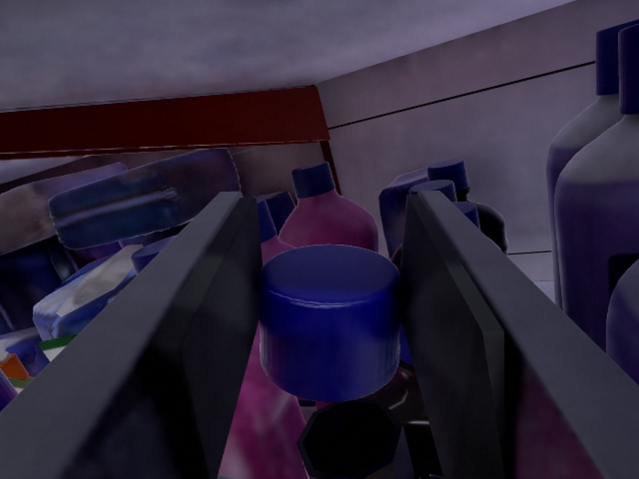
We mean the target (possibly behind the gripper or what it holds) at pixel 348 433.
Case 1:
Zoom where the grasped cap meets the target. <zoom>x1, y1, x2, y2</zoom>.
<zoom>200, 129, 550, 479</zoom>
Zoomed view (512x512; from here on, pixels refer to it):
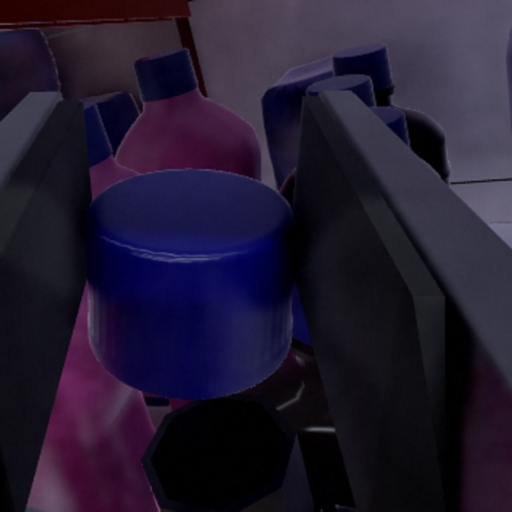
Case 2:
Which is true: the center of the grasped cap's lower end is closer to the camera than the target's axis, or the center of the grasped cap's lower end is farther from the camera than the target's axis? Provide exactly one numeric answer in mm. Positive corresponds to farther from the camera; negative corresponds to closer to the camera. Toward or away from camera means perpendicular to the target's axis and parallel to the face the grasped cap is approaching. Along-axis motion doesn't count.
3.8
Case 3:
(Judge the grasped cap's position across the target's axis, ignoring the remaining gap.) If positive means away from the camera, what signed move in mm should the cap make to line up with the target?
-3.8 mm
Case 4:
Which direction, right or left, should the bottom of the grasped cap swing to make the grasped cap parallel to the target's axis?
Right
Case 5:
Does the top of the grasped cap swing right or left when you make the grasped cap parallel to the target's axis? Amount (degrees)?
13 degrees left
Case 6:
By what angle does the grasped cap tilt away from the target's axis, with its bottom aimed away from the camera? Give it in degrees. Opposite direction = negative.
5
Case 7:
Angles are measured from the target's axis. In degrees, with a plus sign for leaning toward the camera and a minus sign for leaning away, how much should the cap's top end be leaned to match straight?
-5°
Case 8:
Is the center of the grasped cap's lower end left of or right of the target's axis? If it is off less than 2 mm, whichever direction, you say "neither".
neither
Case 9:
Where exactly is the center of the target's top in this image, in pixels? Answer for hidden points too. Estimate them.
(217, 446)
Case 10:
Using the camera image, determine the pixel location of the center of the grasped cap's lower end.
(189, 325)
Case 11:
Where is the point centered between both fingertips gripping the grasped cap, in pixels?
(189, 176)
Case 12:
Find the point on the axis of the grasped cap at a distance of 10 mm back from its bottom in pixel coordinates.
(189, 264)
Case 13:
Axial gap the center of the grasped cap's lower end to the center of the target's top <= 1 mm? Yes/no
No
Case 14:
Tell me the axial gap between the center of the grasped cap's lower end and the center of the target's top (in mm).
18.3
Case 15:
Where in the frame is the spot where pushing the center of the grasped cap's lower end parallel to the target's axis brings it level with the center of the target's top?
(218, 425)
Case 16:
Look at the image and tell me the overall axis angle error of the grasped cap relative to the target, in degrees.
14
